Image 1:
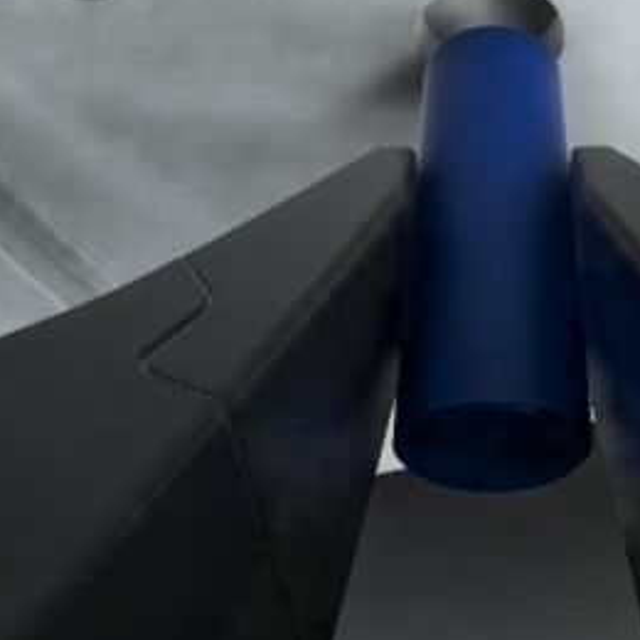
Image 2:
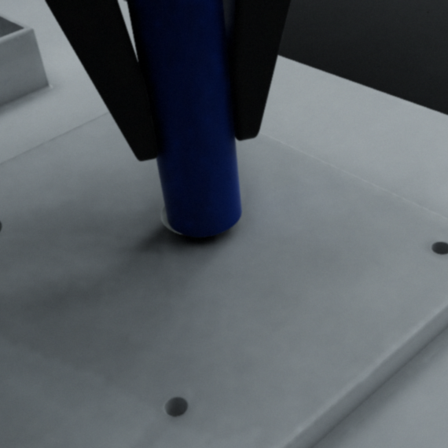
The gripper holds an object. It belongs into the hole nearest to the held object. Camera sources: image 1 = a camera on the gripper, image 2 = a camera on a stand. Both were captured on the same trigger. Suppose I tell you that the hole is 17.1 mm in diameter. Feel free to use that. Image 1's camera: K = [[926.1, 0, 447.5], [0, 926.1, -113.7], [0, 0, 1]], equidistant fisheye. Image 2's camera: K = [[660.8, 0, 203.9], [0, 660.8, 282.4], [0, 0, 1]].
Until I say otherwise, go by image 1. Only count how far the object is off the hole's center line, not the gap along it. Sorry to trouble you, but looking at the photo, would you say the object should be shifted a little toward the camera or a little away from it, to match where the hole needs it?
toward
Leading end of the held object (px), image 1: (492, 77)
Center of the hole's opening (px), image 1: (489, 39)
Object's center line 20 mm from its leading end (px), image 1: (493, 201)
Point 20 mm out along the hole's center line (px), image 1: (491, 160)
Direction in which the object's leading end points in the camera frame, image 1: [0.03, -0.46, 0.89]
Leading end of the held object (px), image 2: (204, 215)
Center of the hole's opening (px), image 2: (200, 210)
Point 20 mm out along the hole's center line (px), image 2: (189, 130)
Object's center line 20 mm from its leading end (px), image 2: (193, 132)
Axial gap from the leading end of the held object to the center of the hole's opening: 1.8 mm
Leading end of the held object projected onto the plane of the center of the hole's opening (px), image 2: (205, 221)
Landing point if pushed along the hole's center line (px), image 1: (492, 68)
